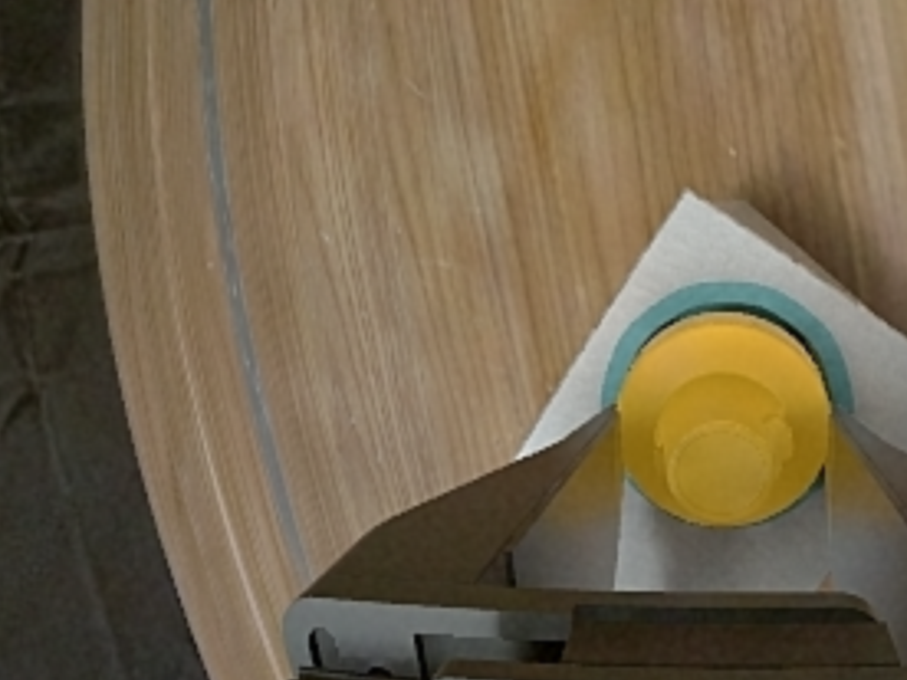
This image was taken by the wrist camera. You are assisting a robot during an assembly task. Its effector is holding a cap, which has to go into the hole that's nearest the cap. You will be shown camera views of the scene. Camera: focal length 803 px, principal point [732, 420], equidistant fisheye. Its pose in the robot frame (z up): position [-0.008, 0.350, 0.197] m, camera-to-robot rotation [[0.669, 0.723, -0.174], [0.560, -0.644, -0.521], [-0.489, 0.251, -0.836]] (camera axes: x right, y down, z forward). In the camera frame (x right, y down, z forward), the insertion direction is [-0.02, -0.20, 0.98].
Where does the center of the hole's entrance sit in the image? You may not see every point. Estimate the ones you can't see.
[727, 407]

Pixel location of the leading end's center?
[723, 412]

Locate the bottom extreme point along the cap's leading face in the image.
[724, 506]

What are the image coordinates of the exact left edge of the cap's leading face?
[621, 412]

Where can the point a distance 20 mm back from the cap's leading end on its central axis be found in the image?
[722, 450]

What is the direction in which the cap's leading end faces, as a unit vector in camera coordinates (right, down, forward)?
[0.00, -0.33, 0.94]

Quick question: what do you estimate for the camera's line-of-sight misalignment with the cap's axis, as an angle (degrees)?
19

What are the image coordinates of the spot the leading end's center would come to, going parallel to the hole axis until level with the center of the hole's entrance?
[723, 409]

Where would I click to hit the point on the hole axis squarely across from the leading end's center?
[727, 410]

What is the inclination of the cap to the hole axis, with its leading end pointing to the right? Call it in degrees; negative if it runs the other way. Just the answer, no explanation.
1

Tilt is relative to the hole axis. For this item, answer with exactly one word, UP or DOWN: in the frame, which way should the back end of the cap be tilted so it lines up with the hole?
UP

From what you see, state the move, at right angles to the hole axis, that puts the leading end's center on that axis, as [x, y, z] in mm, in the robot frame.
[0.2, 0.7, -0.4]

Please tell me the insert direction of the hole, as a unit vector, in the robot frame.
[-0.32, -0.40, -0.86]

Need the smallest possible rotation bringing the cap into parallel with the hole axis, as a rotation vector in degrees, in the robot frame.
[-6, -4, 4]

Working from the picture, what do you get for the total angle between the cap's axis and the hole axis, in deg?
8
